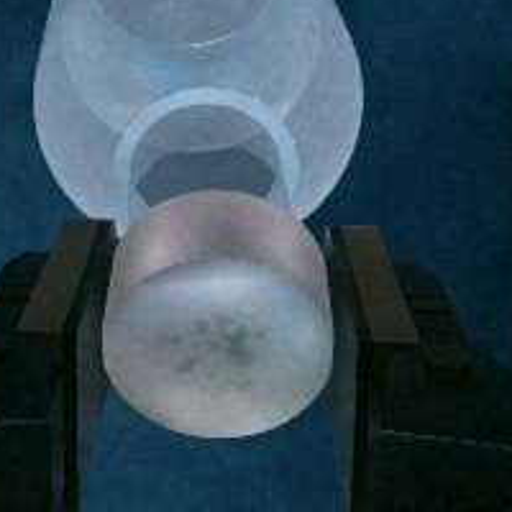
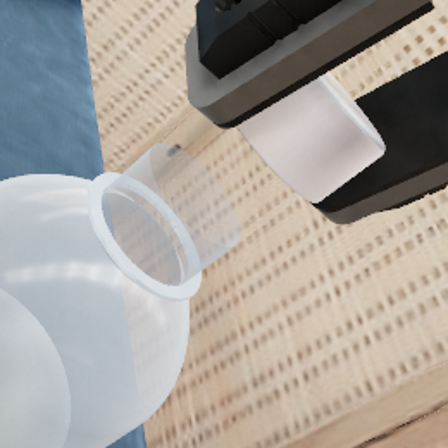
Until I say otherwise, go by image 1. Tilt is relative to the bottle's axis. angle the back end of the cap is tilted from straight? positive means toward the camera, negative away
-3°
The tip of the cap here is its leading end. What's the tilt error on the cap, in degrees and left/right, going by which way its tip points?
4° right
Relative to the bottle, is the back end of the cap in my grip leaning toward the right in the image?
No
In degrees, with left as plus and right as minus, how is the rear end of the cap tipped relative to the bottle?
+4°
